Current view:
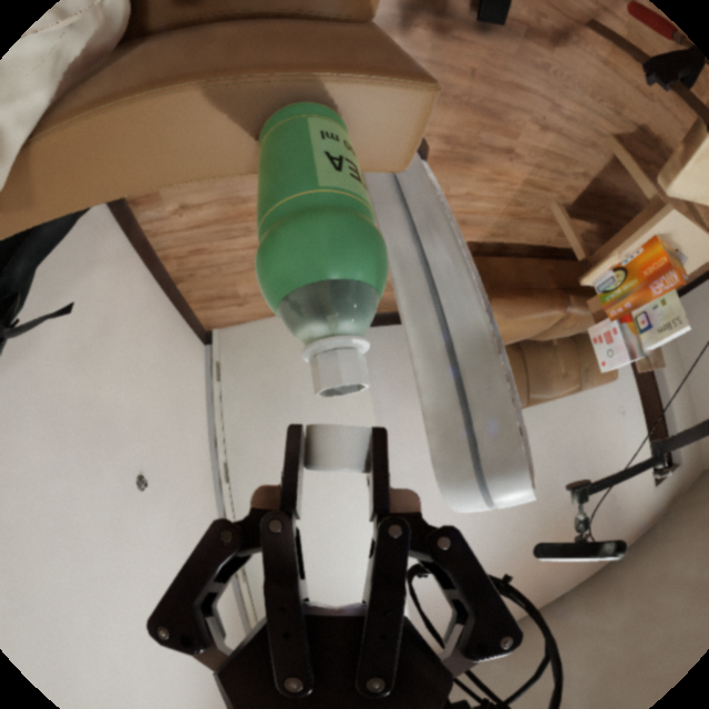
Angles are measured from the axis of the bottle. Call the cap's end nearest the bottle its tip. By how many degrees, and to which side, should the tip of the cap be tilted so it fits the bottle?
12° to the left
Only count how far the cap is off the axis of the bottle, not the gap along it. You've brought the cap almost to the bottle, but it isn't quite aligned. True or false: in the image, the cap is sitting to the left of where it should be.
True
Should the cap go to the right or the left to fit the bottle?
It should go to the right.
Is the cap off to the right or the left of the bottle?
It's off to the left.
